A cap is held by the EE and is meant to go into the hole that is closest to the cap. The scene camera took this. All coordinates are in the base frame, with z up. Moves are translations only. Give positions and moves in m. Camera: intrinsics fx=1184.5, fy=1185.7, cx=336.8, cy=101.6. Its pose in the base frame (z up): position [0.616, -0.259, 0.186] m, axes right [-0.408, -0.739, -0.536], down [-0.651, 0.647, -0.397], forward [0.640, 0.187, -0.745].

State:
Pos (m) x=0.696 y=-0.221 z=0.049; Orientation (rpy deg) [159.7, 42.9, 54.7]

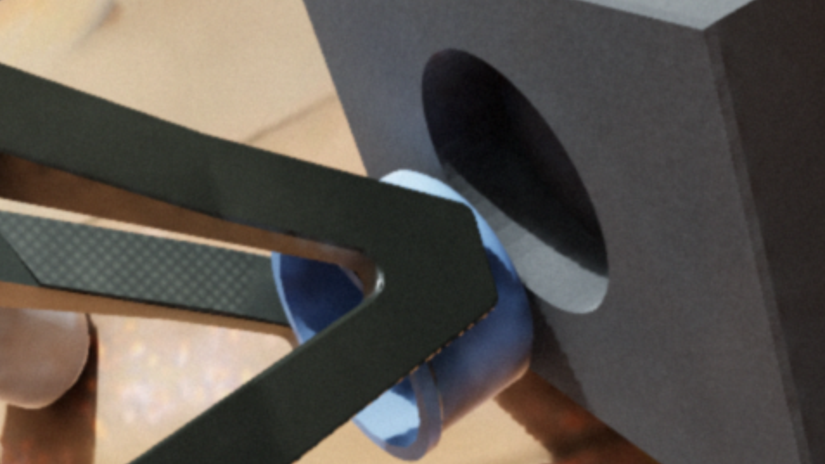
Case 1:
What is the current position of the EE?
x=0.696 y=-0.221 z=0.049
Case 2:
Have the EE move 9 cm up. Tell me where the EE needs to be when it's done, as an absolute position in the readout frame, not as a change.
x=0.696 y=-0.221 z=0.139
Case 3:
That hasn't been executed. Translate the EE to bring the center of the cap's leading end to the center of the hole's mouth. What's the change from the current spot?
x=-0.006 y=-0.015 z=0.019
